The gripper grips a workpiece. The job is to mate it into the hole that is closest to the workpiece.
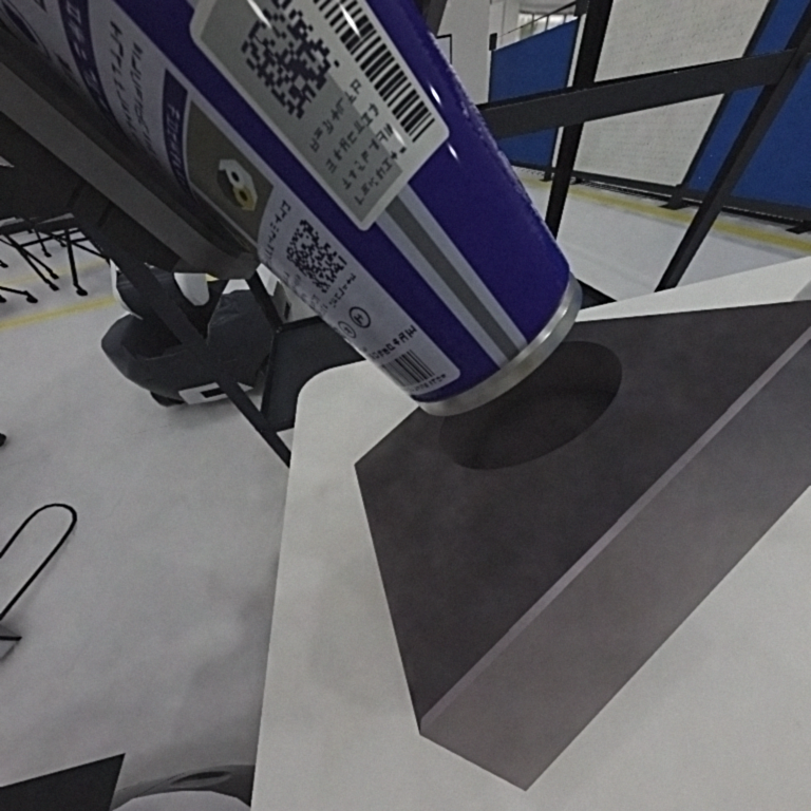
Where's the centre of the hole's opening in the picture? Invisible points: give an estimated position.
[513, 398]
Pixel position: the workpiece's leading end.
[486, 346]
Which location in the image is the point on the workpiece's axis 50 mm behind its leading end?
[326, 156]
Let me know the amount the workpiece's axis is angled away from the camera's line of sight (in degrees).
66°
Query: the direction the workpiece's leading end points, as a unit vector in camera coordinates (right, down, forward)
[0.69, 0.62, 0.36]
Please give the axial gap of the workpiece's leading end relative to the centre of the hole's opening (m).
0.0179 m
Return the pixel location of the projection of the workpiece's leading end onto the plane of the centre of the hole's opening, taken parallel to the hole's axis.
[519, 398]
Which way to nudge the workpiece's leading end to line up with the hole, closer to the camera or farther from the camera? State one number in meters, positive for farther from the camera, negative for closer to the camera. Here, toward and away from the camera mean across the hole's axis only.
+0.0018
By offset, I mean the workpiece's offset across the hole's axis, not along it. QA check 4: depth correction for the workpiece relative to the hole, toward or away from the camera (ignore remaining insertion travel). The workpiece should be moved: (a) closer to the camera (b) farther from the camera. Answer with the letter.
b
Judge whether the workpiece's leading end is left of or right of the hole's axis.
right
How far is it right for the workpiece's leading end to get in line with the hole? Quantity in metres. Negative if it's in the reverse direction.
-0.0013
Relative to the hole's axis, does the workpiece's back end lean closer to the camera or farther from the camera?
closer
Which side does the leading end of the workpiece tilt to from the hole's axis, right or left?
right
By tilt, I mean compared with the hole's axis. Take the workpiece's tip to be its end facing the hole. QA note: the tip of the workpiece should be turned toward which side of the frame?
Left
